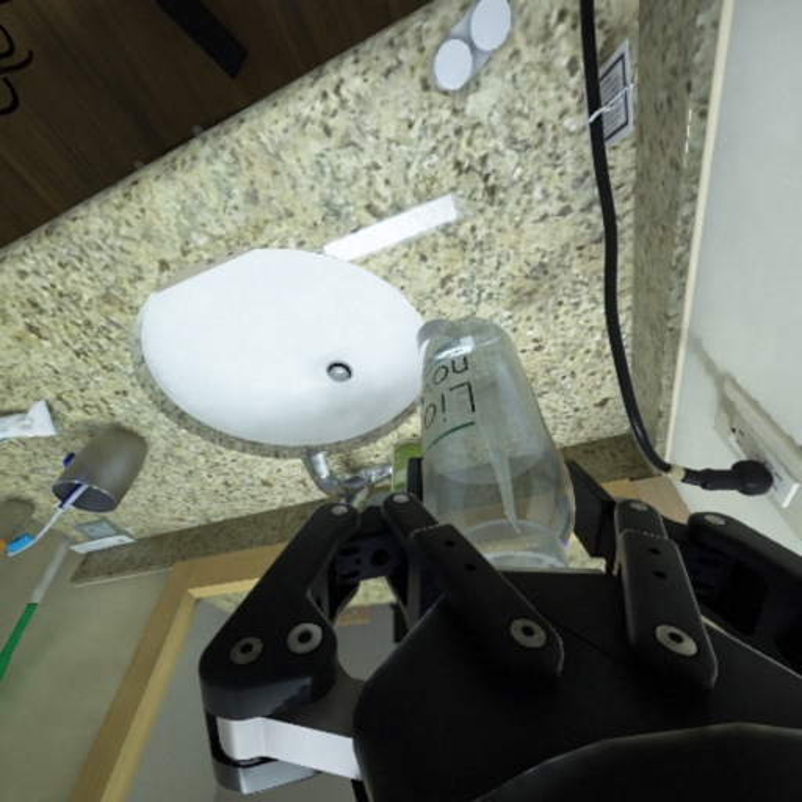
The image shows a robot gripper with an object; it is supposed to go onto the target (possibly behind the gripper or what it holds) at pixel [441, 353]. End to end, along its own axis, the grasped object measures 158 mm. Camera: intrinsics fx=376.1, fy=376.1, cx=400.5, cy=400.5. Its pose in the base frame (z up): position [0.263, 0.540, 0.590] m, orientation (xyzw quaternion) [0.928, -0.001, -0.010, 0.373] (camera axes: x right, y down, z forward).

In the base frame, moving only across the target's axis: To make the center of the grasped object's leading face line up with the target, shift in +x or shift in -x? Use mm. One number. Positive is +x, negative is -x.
-13

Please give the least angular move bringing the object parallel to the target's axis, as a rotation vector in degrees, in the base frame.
[5, 1, 0]

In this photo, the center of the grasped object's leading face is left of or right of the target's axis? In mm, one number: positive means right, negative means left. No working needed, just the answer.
18

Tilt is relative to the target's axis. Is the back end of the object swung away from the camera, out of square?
No

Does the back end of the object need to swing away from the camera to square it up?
Yes

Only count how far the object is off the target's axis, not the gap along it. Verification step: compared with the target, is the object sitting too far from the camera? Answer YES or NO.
NO

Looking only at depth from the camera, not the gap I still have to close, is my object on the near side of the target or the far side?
It's on the near side.

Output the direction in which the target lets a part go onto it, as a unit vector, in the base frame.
[0.00, 0.00, -1.00]

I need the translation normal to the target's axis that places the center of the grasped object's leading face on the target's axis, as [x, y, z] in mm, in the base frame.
[-12.9, -25.9, 0.0]

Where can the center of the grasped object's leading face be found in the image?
(467, 355)

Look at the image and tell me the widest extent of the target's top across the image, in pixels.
45 px

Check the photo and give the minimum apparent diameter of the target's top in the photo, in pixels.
35 px

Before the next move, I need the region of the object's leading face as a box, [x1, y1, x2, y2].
[424, 315, 512, 389]

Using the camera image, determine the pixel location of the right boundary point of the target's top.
(463, 350)

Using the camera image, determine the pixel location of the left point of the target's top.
(419, 357)

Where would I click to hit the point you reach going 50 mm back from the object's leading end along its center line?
(476, 405)

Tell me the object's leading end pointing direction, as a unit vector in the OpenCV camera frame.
[0.04, -0.62, 0.78]

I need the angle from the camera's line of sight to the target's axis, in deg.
37 deg

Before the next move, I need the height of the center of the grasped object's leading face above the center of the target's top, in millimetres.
37 mm

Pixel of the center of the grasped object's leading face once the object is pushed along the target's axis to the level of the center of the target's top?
(462, 323)

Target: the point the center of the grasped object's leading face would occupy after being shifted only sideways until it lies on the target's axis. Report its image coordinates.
(444, 386)

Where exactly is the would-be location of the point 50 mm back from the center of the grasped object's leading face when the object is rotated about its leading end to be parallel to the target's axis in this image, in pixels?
(478, 412)
